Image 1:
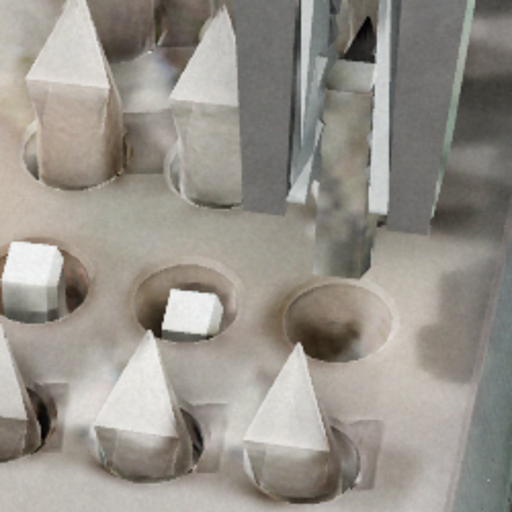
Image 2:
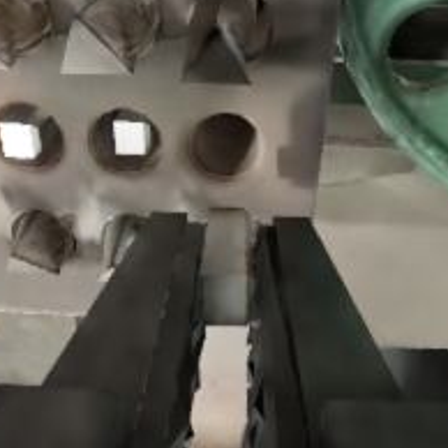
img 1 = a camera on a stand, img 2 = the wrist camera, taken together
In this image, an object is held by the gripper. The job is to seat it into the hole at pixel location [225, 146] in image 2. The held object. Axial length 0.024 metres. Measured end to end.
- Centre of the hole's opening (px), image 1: (338, 318)
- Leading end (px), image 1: (344, 261)
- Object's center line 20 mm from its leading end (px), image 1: (354, 105)
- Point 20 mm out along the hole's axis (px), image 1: (338, 193)
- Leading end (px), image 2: (230, 226)
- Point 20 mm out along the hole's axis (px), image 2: (218, 206)
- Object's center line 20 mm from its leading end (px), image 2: (227, 286)
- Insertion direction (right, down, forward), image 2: [0.05, -0.46, 0.89]
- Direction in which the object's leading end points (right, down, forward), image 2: [0.02, -0.26, 0.97]
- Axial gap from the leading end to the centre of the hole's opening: 16 mm
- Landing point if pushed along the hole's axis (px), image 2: (233, 177)
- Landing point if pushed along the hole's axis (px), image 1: (344, 359)

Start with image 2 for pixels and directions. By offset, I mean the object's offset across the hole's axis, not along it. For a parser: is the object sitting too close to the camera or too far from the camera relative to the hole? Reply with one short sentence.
It is too far from the camera.

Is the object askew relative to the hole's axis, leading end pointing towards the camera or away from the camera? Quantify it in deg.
Away, 13 deg

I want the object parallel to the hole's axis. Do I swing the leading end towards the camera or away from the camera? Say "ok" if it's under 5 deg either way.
Towards

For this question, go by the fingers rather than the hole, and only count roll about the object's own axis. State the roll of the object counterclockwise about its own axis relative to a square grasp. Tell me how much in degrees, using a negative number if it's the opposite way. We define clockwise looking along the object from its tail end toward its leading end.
2
